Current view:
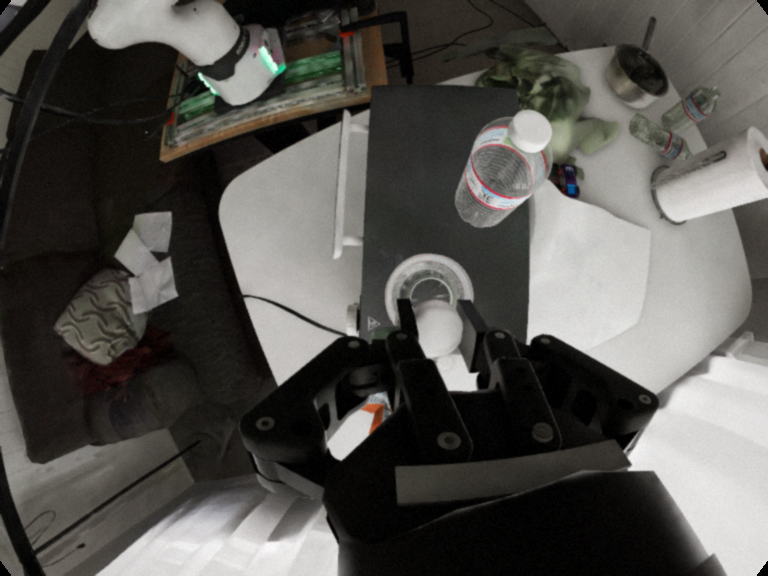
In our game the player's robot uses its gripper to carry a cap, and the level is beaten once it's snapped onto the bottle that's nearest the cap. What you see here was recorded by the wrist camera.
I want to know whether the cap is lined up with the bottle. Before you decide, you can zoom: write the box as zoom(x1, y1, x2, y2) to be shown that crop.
zoom(370, 230, 540, 400)
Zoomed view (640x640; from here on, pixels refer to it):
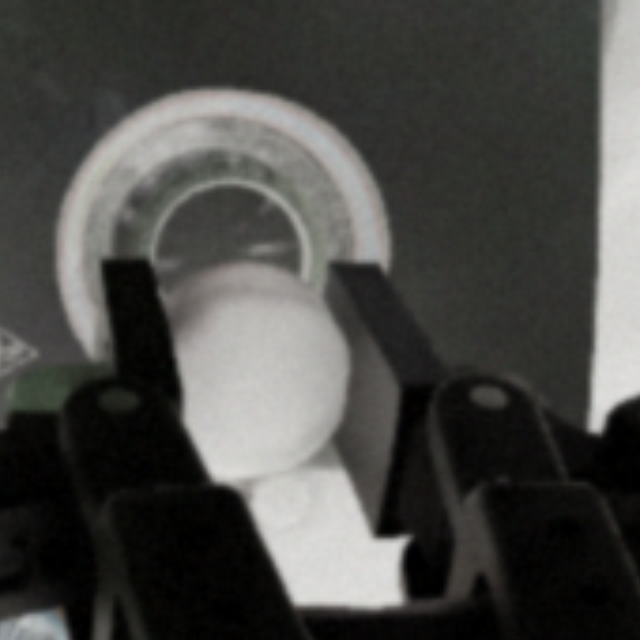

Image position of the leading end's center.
[239, 356]

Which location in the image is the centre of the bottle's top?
[229, 259]

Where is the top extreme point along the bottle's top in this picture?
[228, 169]

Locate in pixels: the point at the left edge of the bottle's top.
[139, 259]

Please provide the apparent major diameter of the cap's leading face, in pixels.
199 px

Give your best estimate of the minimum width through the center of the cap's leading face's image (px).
179 px

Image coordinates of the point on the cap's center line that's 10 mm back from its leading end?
[252, 386]

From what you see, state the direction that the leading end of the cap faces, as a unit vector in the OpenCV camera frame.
[-0.03, -0.28, 0.96]

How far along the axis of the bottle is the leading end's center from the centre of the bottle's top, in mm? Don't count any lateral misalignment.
Unclear when looking along the axis: about 18 to 38 mm. A look from the side would help.

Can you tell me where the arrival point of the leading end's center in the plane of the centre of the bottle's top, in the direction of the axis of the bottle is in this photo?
[234, 339]

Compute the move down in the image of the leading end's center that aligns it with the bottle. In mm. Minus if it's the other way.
-12.6

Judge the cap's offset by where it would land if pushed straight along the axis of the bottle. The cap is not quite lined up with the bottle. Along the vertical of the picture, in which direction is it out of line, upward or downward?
Downward

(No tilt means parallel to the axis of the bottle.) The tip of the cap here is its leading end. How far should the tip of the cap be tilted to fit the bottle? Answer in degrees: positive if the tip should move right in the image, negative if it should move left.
+8°

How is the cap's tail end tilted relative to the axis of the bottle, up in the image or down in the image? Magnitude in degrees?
Down, 17°

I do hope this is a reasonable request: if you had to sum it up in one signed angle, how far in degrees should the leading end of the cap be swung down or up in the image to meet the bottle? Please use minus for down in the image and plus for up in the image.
-17°
